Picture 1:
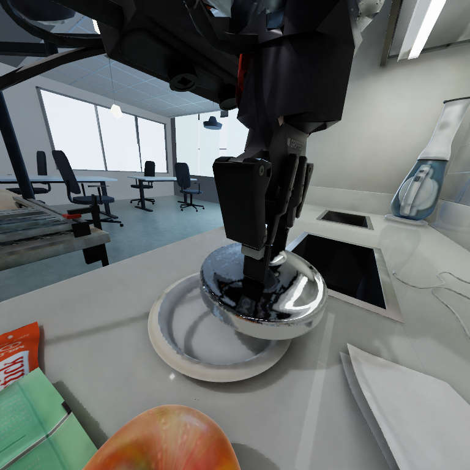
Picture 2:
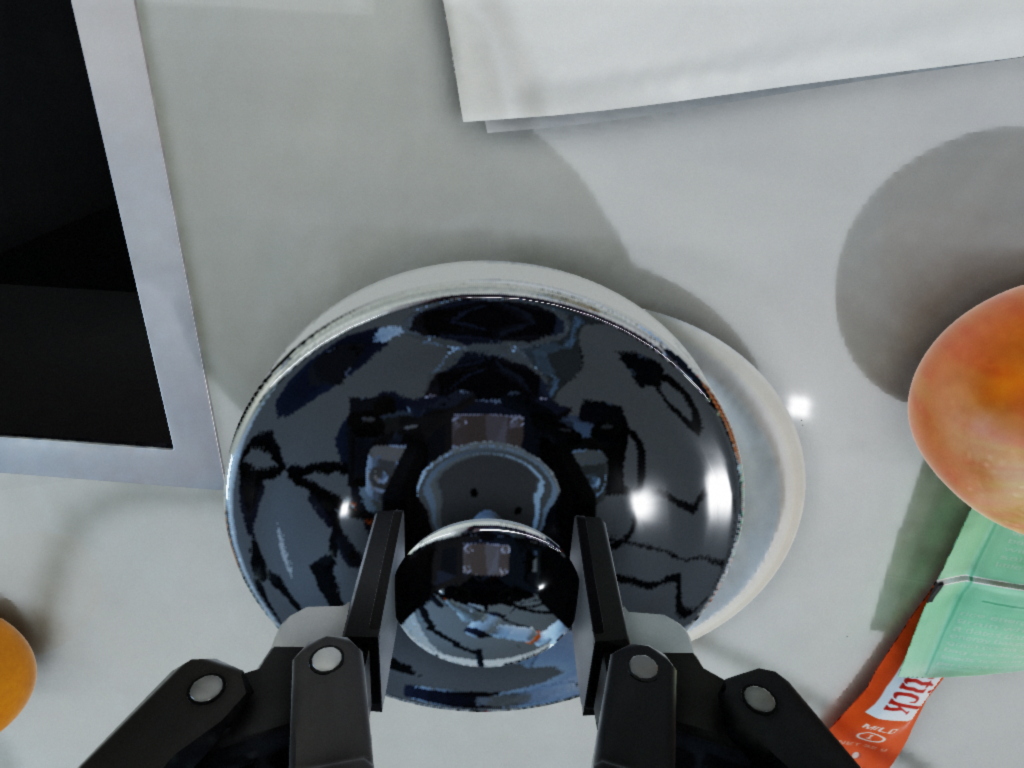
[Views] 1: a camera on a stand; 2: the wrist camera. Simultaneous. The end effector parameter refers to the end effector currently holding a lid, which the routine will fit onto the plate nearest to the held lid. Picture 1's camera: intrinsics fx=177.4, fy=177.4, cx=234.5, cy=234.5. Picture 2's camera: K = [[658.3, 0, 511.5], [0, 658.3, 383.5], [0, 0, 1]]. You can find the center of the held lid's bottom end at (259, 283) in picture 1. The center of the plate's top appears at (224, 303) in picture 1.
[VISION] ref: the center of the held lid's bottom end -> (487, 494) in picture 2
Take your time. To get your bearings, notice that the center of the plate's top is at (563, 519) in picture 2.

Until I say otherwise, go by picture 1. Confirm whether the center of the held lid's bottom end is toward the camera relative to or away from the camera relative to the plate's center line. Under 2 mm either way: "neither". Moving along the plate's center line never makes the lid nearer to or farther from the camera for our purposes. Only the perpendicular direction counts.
away

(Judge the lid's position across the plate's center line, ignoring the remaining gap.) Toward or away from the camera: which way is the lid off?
Away from the camera

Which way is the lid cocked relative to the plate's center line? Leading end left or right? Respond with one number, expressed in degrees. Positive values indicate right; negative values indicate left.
-2

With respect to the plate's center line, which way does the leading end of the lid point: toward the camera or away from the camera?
away

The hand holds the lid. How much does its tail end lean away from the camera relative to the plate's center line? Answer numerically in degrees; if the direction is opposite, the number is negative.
-5

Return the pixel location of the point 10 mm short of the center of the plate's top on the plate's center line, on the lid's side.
(224, 296)

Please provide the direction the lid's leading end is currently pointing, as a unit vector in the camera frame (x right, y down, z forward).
[-0.09, 0.90, 0.42]

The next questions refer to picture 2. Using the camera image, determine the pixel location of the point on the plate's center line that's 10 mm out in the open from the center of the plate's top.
(564, 540)

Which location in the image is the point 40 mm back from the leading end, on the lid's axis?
(486, 600)

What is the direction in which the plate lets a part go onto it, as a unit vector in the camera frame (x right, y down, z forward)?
[0.04, -0.48, 0.87]

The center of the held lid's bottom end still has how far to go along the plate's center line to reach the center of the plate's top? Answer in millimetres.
26.2 mm

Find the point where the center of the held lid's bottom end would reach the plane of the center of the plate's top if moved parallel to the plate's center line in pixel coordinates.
(493, 440)

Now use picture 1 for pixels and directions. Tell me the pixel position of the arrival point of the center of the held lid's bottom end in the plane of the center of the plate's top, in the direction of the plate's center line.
(257, 302)

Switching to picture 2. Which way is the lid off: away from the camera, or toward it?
toward
